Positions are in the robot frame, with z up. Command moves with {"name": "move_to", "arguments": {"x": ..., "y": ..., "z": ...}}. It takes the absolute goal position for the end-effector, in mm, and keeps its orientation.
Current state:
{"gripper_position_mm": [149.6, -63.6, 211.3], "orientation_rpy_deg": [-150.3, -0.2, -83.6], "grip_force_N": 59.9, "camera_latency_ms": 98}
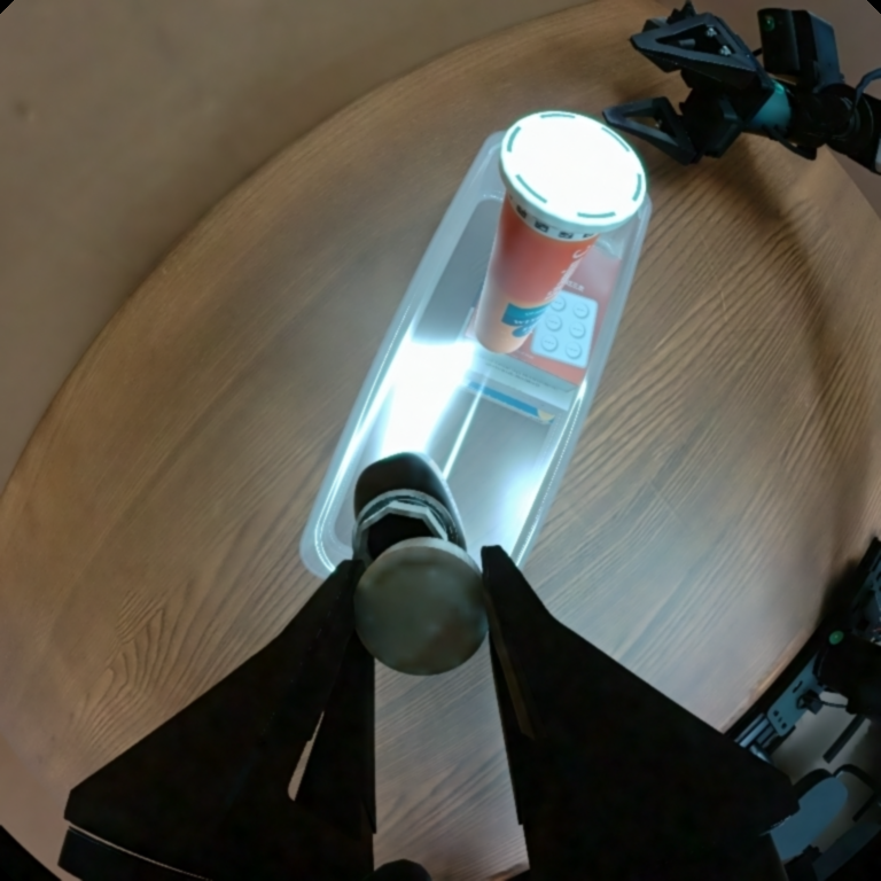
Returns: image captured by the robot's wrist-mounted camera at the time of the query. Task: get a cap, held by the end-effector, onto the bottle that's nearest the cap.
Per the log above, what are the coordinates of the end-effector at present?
[149.6, -63.6, 211.3]
